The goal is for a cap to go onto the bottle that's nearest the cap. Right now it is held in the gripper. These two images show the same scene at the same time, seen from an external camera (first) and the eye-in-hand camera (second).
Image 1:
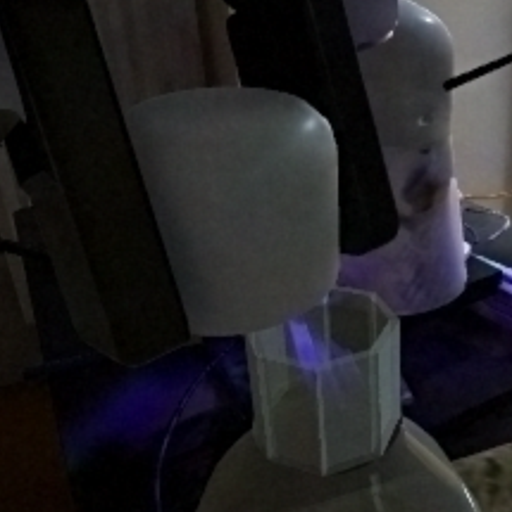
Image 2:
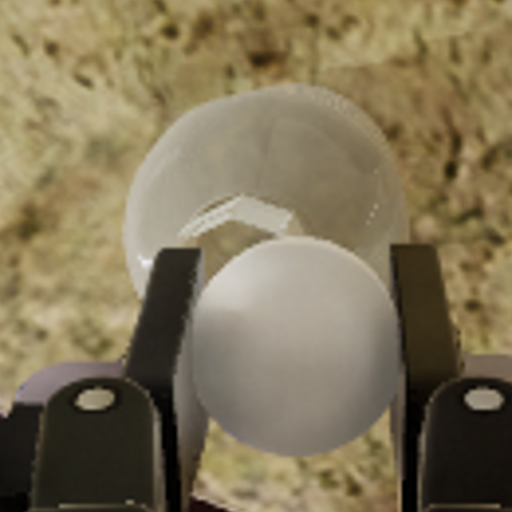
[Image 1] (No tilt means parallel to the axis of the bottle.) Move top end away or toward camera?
away

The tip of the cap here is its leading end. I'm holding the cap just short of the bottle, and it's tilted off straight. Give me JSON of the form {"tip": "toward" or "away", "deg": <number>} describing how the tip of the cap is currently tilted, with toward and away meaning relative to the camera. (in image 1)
{"tip": "away", "deg": 7.1}

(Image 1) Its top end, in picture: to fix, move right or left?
left

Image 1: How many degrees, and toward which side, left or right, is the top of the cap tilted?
2.3 degrees, right
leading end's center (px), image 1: (235, 269)
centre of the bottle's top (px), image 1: (321, 321)
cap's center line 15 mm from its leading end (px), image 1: (225, 170)
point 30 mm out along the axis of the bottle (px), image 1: (306, 123)
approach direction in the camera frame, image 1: [0.04, 0.93, 0.36]
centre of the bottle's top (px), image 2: (236, 284)
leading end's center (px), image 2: (297, 335)
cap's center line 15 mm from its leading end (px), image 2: (295, 348)
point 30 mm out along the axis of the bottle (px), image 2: (210, 330)
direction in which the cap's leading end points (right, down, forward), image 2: [0.05, 0.04, 1.00]
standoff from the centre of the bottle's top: 11 mm
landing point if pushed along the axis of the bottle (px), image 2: (301, 318)
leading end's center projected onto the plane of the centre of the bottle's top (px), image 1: (243, 333)

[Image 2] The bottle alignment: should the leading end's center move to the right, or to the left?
left

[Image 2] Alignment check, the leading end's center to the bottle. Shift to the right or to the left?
left
